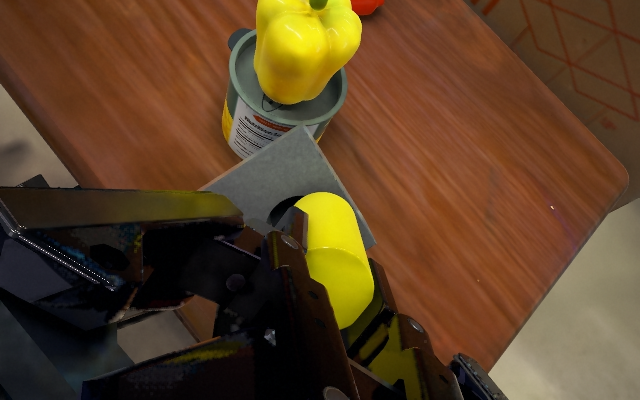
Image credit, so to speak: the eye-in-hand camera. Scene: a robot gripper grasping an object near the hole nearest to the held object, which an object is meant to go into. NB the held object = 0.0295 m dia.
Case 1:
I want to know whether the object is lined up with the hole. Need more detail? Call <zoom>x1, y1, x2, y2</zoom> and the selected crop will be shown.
<zoom>200, 140, 400, 340</zoom>
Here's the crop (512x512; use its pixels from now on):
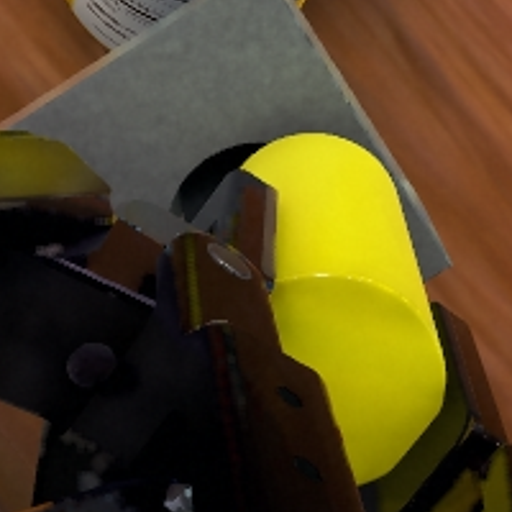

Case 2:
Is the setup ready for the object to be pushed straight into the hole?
Not yet. Tilt the object's rear end 5 degrees closer to the camera, pivoting on its leading end. Shift the object 9 mm left and 3 mm farther from the camera. Then guide it straight in.

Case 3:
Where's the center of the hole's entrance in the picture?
(260, 233)

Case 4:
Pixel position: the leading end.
(311, 216)

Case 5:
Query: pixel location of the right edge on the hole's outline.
(353, 229)

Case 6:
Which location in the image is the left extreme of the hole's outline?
(166, 237)

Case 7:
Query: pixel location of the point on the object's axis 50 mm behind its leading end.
(321, 355)

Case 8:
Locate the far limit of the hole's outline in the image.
(264, 322)

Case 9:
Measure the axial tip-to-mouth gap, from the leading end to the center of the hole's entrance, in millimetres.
3 mm

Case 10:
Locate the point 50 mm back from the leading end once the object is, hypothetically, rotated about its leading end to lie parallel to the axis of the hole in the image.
(324, 323)

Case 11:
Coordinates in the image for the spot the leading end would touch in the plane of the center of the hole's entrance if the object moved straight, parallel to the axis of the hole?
(311, 212)
